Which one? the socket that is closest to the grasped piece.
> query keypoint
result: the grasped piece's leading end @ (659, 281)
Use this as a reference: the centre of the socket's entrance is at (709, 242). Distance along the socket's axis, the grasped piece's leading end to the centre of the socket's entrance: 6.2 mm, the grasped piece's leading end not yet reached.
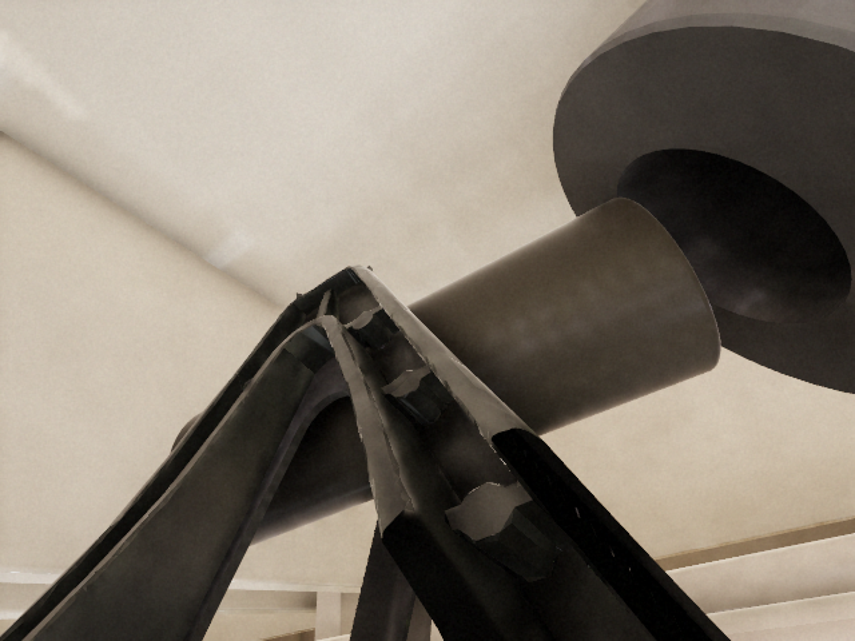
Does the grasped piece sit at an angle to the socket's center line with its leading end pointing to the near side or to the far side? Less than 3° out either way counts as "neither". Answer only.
Near side
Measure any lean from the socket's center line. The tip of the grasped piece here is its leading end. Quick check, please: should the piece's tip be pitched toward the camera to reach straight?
No
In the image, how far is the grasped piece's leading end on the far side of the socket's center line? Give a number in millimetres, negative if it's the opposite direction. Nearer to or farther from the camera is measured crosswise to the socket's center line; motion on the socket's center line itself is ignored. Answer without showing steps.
3
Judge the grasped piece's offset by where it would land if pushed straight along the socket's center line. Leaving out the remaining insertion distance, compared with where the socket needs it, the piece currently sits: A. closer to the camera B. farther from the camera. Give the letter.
B
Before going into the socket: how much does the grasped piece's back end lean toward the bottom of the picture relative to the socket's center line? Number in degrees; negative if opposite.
-20
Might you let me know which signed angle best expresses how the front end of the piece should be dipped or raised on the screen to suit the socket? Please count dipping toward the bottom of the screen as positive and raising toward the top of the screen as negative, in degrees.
-20°
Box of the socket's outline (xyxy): [616, 148, 850, 323]
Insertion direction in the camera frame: [0.73, -0.69, -0.04]
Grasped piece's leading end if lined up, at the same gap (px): (670, 278)
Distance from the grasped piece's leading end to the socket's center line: 3 mm
